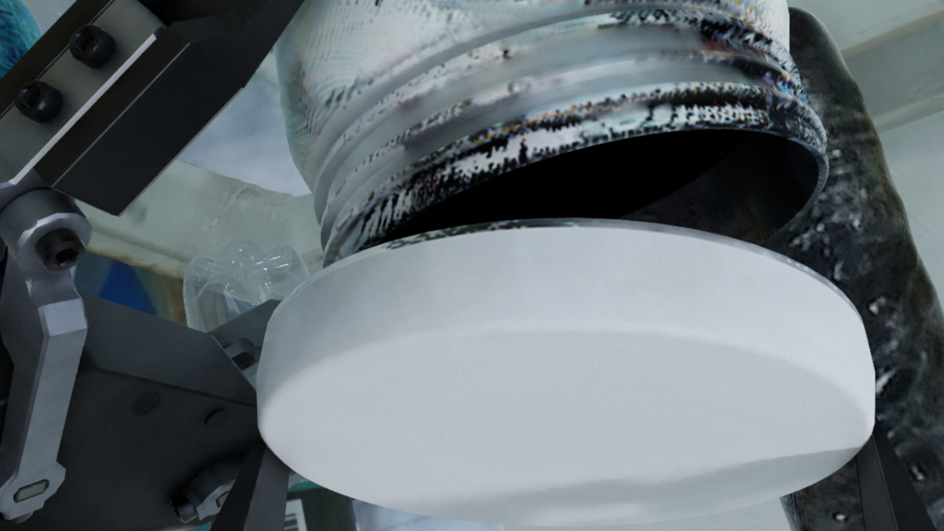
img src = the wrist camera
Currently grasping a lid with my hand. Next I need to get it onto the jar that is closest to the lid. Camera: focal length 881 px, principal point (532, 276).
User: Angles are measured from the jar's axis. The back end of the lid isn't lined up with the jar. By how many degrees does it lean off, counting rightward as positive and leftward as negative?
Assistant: -13°
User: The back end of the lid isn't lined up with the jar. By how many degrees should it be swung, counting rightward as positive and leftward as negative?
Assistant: +13°
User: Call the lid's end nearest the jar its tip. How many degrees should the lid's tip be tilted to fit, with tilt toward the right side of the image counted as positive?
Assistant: -13°
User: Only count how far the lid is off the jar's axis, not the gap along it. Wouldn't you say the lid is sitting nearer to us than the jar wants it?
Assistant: Yes
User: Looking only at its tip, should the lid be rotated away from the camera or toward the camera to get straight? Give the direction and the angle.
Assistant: Toward the camera, 12°
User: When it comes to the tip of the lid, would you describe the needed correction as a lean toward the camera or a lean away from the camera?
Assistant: Toward
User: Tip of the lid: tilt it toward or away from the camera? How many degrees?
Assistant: Toward, 12°
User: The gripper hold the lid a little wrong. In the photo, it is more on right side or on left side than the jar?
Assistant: Left side
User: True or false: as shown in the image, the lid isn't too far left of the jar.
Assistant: False
